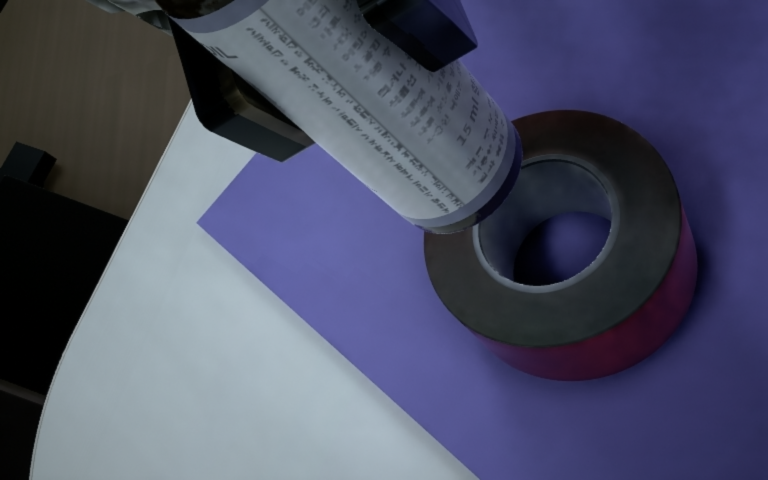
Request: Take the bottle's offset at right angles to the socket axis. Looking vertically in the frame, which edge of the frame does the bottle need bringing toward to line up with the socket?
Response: The top edge

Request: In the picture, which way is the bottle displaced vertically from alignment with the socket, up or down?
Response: Down

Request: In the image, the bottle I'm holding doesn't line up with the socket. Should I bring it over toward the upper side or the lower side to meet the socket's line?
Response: upper

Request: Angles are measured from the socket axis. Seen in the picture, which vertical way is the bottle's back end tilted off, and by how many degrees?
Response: Up, 5°

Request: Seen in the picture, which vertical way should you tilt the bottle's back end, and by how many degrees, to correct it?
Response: Down, 5°

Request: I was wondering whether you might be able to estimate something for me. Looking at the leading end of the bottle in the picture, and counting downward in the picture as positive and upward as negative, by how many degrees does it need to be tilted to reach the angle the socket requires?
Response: -5°

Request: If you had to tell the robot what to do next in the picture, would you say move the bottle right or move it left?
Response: I'd say move it right.

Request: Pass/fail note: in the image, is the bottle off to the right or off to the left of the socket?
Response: Off to the left

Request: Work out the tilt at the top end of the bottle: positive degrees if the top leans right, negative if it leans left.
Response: -10°

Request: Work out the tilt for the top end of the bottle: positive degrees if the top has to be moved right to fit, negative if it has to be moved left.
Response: +10°
